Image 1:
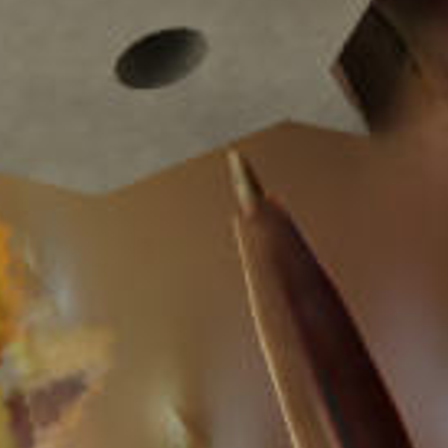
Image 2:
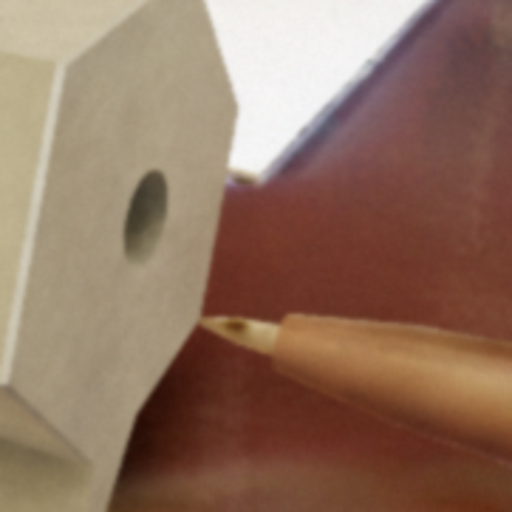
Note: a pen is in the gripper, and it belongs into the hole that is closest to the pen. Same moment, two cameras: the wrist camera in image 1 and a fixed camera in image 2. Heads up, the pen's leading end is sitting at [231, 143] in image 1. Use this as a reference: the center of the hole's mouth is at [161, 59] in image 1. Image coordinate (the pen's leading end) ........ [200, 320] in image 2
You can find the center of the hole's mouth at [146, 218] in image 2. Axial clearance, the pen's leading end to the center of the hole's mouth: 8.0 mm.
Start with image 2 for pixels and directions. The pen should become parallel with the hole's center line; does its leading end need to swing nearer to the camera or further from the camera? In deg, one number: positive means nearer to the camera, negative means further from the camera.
0.7

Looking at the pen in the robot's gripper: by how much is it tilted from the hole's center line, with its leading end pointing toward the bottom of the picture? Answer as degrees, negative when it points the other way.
0.0
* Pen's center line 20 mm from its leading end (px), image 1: [298, 308]
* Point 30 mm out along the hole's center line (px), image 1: [265, 312]
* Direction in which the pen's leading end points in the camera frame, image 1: [-0.36, -0.84, 0.40]
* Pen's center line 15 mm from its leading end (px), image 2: [350, 360]
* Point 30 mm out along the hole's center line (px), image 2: [446, 287]
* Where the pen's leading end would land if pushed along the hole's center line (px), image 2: [127, 301]
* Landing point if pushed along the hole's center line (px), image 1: [205, 83]
